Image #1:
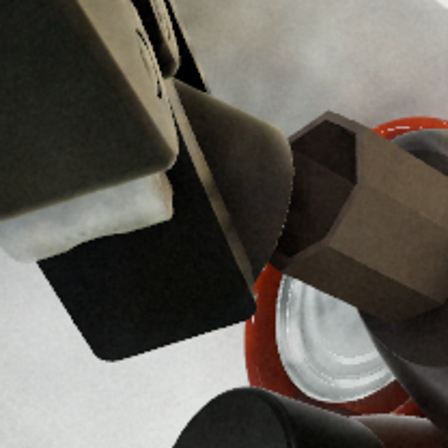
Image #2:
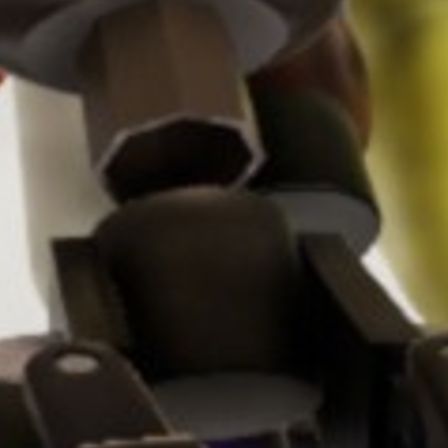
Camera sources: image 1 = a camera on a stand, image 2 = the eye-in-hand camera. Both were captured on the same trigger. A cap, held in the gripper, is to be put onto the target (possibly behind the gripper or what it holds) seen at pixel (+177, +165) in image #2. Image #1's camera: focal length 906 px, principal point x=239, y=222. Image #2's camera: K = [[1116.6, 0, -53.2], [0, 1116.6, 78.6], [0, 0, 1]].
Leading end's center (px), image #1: x=232, y=222
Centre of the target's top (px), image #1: x=304, y=188
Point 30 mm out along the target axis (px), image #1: x=128, y=94
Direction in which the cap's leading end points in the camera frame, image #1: [0.84, 0.33, 0.44]
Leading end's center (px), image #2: x=188, y=235
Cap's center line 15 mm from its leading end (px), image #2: x=202, y=330
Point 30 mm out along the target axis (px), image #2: x=217, y=352
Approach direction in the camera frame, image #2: [-0.03, -0.76, 0.65]
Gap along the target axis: 6.1 mm
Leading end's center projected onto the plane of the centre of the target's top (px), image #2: x=181, y=201
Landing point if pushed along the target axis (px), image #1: x=264, y=237

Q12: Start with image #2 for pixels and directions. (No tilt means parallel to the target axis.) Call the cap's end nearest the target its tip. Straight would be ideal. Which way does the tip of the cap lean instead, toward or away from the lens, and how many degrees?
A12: Toward the lens, 5.1°

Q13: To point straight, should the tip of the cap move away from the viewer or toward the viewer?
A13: away

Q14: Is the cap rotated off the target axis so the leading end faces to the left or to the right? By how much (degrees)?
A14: 3.0° right

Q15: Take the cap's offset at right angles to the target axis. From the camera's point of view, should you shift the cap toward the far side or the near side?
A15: The near side

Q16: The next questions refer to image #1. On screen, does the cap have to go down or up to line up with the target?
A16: Up

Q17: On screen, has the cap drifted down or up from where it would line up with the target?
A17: Down

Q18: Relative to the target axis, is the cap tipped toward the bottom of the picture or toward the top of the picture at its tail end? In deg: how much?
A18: 3.9° down

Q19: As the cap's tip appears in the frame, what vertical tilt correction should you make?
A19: Tip tilted down
